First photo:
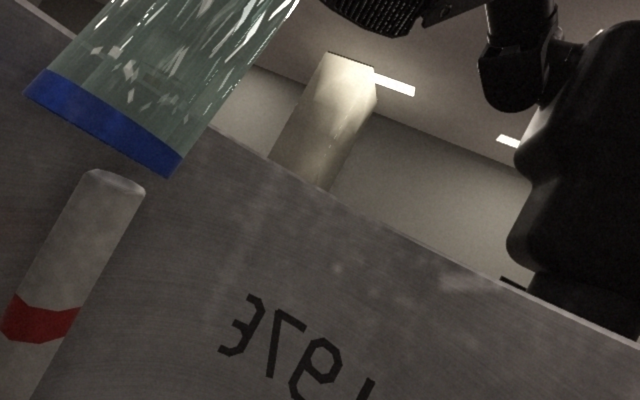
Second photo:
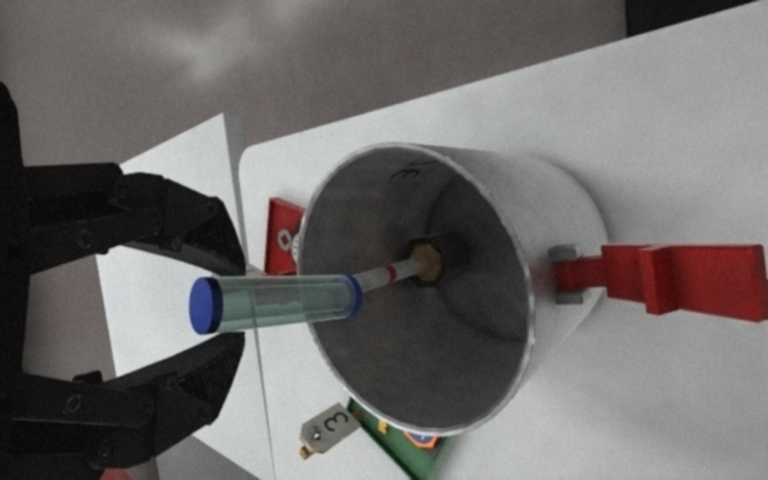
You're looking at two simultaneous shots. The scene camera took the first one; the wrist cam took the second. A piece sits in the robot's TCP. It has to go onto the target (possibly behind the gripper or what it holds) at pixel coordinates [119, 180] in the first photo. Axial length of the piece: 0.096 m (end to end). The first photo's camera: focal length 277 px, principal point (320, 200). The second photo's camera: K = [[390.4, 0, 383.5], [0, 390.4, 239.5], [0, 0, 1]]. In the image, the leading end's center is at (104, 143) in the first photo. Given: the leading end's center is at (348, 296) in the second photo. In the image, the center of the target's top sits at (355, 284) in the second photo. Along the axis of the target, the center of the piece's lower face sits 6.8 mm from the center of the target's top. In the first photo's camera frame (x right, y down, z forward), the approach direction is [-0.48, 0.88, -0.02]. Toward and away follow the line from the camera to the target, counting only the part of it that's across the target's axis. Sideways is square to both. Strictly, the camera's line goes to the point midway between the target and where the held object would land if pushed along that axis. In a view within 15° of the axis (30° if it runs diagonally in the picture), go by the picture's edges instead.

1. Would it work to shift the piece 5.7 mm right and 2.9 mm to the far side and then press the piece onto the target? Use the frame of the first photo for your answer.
No. Swing the piece's tail end 7.5° left and 8.1° to the near side, pivoting on its leading end. Then make that move, and slide it straight on.

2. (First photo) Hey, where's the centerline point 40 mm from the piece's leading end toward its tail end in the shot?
(212, 12)

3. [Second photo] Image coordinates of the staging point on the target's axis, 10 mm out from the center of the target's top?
(344, 287)

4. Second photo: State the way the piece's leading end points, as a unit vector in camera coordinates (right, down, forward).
[0.68, 0.06, 0.73]

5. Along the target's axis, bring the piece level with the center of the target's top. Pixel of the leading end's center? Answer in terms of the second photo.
(355, 293)

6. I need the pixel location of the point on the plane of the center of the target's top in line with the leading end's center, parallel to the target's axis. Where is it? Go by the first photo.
(88, 171)
